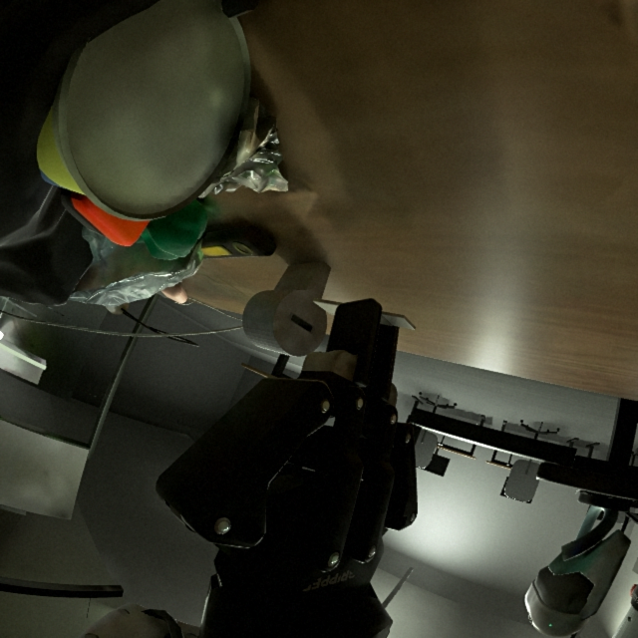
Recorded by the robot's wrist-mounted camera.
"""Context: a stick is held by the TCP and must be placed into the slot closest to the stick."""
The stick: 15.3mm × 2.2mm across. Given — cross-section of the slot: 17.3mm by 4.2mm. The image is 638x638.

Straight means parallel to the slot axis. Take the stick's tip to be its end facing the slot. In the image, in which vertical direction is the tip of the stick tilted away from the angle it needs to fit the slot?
Up
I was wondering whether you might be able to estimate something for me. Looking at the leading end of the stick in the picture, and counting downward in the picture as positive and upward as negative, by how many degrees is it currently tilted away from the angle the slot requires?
-5°
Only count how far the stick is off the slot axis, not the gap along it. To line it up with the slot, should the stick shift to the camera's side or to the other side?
the other side
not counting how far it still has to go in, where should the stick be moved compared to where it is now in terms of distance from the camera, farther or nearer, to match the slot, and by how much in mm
farther, 6 mm
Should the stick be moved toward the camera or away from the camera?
away from the camera
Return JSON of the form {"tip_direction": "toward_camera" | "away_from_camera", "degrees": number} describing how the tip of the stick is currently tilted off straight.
{"tip_direction": "toward_camera", "degrees": 2}
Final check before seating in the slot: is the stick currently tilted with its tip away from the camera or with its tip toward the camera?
It is tilted with its tip 2° toward the camera.
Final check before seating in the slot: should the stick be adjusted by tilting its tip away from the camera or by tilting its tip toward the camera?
It should be adjusted by tilting its tip 2° away from the camera.
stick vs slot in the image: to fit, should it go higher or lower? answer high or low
low
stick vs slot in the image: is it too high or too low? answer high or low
high
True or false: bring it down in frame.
True
